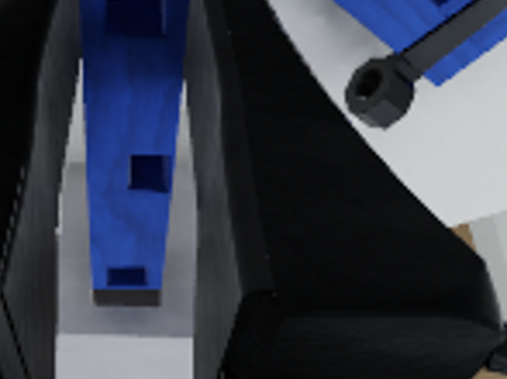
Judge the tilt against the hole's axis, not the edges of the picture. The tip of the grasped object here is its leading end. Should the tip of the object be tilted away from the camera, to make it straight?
No
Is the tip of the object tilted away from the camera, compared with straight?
Yes
